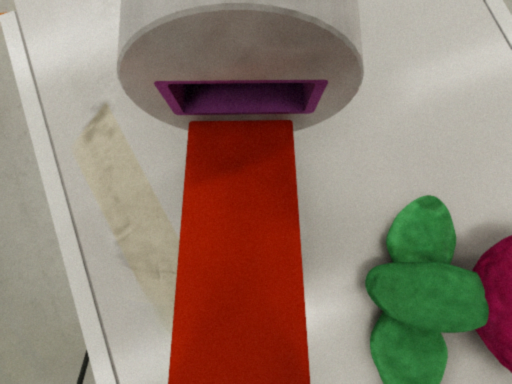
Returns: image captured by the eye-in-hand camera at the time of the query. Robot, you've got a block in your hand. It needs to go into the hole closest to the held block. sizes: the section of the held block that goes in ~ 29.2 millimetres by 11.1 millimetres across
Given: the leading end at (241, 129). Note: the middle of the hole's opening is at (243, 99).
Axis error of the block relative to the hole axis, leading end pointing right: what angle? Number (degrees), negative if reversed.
1

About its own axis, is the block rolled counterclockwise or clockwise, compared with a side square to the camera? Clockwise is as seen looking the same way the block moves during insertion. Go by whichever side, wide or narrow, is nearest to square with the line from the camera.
Counterclockwise

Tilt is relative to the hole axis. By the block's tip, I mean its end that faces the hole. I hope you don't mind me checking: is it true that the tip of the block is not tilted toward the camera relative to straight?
Yes

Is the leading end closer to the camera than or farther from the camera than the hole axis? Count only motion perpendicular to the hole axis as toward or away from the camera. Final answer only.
Farther

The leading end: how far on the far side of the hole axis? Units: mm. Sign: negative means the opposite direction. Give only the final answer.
14.7
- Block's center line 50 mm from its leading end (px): (241, 313)
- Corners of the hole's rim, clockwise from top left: (166, 83), (316, 82), (304, 111), (183, 113)
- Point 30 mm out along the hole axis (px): (244, 222)
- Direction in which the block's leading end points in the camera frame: [-0.01, -0.94, 0.33]
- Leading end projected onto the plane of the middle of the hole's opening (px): (241, 123)
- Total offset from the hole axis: 14.7 mm
